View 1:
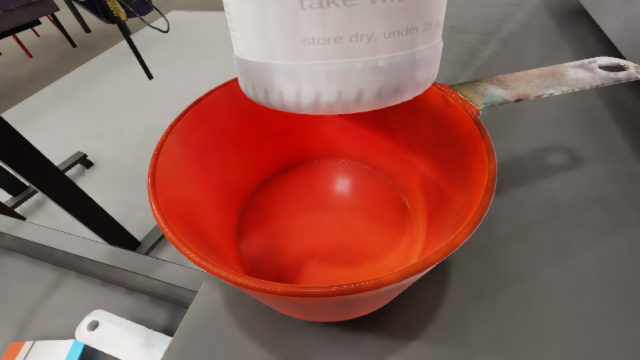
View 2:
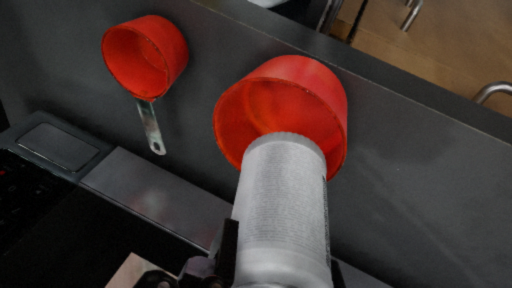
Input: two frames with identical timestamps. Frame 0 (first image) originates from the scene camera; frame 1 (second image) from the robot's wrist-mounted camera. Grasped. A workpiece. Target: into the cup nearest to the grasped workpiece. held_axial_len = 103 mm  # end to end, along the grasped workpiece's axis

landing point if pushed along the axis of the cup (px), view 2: [288, 151]
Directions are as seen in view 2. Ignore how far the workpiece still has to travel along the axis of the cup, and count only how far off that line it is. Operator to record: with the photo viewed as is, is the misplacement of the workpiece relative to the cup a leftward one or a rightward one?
Rightward
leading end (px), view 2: [284, 161]
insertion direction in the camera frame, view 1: [0.07, 0.66, 0.75]
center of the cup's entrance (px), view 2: [275, 141]
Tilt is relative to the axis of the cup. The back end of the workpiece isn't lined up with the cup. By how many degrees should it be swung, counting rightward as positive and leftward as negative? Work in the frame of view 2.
-13°
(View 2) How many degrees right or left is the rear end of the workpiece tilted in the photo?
13° right.
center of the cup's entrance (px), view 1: [317, 133]
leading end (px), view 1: [336, 83]
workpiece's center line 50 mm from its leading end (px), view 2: [278, 225]
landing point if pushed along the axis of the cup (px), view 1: [337, 112]
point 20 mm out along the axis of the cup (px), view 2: [265, 160]
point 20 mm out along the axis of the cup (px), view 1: [310, 66]
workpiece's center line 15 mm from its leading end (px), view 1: [334, 24]
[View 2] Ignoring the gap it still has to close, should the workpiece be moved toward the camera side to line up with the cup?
Yes
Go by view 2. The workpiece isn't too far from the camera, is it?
Yes, it is.
